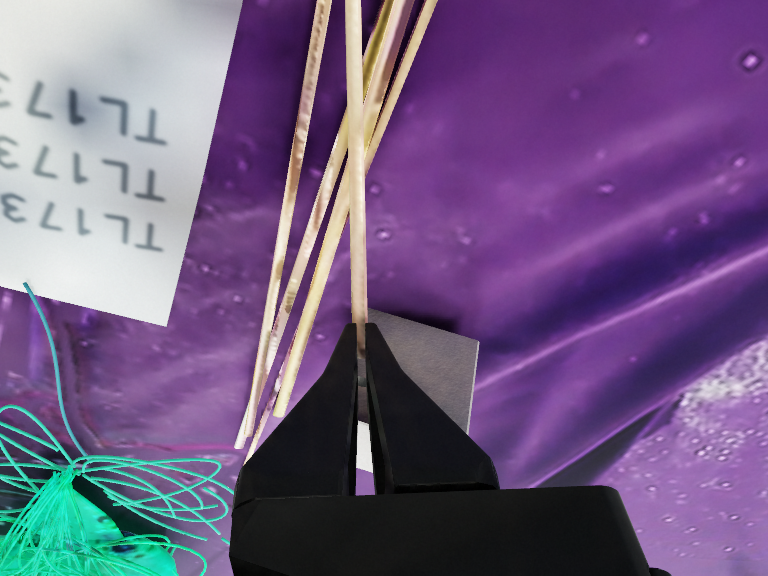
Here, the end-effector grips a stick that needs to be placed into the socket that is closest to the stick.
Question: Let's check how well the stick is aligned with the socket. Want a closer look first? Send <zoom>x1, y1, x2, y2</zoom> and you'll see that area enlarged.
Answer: <zoom>280, 260, 430, 410</zoom>
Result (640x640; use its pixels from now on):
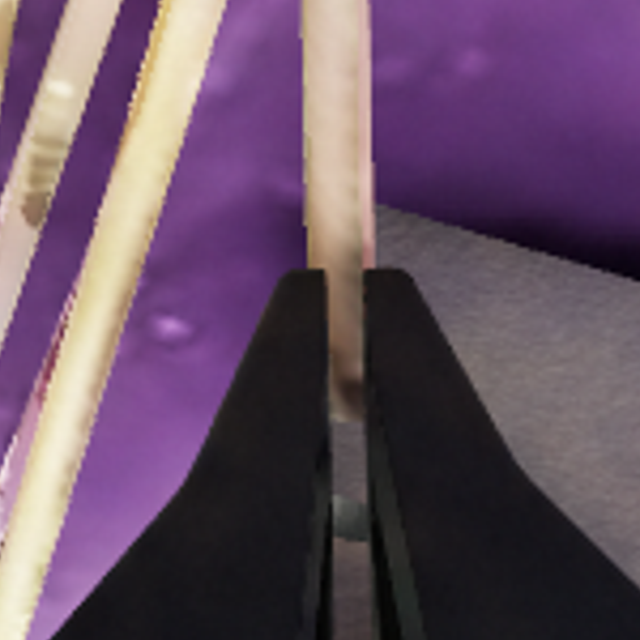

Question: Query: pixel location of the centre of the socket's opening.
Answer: (345, 518)

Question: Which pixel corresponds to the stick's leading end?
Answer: (343, 409)

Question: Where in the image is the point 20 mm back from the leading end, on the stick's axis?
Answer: (339, 196)

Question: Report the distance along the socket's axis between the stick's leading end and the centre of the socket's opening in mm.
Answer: 11.6 mm

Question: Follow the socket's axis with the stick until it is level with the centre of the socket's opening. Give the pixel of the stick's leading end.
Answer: (317, 512)

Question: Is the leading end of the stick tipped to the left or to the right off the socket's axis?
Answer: Right

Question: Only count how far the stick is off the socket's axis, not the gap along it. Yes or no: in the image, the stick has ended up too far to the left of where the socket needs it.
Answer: Yes

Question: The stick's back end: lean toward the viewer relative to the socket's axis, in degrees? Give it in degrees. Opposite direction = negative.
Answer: -2

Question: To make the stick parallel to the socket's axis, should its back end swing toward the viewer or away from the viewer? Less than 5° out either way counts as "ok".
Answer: ok
